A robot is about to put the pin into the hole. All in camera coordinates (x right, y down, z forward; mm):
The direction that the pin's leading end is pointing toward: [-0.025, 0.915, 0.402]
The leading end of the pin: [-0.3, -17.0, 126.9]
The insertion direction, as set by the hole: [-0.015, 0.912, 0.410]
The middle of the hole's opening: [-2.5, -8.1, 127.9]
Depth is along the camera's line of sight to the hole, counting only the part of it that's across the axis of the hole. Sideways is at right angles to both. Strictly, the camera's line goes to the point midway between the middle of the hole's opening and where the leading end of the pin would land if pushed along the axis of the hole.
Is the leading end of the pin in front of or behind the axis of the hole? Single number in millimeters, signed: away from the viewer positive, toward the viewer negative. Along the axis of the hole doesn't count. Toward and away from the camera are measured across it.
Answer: +2.7

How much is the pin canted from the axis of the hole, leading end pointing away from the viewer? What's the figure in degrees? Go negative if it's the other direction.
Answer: 0

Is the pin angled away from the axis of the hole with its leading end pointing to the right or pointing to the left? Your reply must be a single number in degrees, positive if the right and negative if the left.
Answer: -1

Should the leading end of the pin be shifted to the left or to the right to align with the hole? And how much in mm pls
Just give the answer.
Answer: 2.0 mm left
